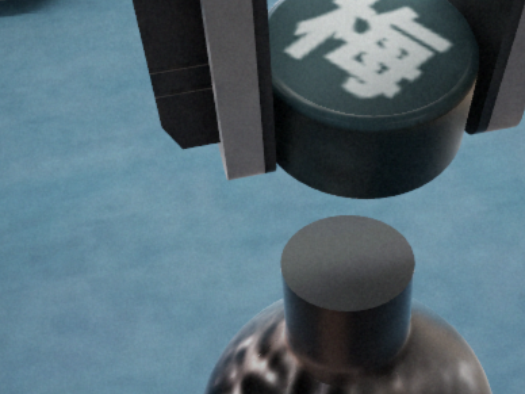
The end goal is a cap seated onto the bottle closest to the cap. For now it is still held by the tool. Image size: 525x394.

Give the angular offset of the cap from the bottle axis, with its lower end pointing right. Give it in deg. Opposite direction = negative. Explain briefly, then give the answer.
Lower end at (361,118)
10 mm back along its center line: (365,68)
If it were straight, that would be at (361,59)
The difference has a component of 3.3 px right
At about 7.33 px/mm, that's 3.3 / 7.33 = 0.5 mm
Its upper end leans asin(0.5 / 10) = 3° that way, so its lower end points left
Final answer: -3
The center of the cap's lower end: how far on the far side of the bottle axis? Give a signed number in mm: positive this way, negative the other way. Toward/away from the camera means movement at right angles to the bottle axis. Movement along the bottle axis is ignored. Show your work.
Lower end at (361,118), bottle at (348,260)
Gap along the axis ≈ 35.0 mm
Pushed straight on, it lands at (359,283)
Its miss has a component of 23.2 px toward the camera
Scale that way ≈ 4.11 px/mm
Offset = 23.2 / 4.11 = 5.6 mm
Final answer: -5.6
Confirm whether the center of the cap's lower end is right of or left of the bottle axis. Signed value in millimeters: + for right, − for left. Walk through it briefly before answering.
Lower end at (361,118), bottle at (348,260)
Gap along the axis ≈ 35.0 mm
Pushed straight on, it lands at (359,283)
Its miss has a component of 11.9 px right
Scale that way ≈ 5.67 px/mm
Offset = 11.9 / 5.67 = 2.1 mm
Final answer: 2.1
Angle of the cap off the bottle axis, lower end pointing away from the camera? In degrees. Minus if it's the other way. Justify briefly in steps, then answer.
If it were straight, the cap would be seen about 54° from end-on
It's seen about 43° from end-on
Its upper end leans 54 - 43 = 11° toward the camera, so its lower end points away from the camera
Final answer: 11
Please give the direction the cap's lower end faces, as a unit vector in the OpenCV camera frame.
[-0.05, 0.59, 0.80]
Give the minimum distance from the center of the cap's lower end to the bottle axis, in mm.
6.0 mm
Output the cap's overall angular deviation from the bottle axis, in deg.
12°
